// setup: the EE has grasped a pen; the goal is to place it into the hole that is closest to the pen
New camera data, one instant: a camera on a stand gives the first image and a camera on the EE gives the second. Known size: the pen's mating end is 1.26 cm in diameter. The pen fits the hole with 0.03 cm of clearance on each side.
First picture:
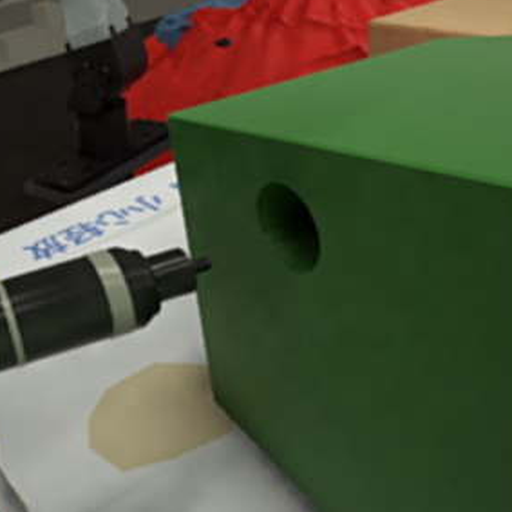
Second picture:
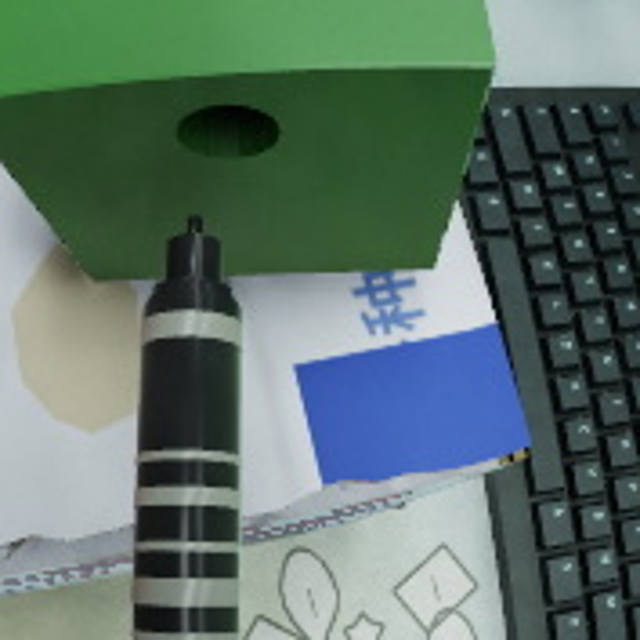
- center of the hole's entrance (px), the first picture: [286, 227]
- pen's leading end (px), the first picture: [210, 262]
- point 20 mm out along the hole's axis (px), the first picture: [154, 267]
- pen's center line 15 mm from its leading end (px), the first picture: [116, 290]
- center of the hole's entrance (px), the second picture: [228, 133]
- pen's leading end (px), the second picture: [194, 215]
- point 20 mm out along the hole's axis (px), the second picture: [227, 278]
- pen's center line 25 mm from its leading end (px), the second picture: [190, 407]
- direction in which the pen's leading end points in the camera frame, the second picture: [0.01, -0.97, 0.23]
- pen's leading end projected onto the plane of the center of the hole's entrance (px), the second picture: [196, 151]
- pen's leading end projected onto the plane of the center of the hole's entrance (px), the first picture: [268, 244]

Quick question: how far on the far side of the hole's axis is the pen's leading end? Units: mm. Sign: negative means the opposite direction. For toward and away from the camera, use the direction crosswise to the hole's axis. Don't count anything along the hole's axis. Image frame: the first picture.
+6.1

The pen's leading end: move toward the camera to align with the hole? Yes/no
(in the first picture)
yes

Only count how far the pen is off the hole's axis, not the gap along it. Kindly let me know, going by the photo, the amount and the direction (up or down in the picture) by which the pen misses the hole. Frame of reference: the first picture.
Down, 1.6 mm

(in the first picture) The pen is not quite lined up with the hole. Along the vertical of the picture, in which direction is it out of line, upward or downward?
Downward

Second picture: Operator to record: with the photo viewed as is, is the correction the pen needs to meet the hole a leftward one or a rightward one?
Rightward

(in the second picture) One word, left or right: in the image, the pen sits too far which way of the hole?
left

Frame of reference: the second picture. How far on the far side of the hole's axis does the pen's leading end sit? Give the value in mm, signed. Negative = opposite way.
+4.8

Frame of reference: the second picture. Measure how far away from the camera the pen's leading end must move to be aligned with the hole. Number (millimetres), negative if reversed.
-4.8
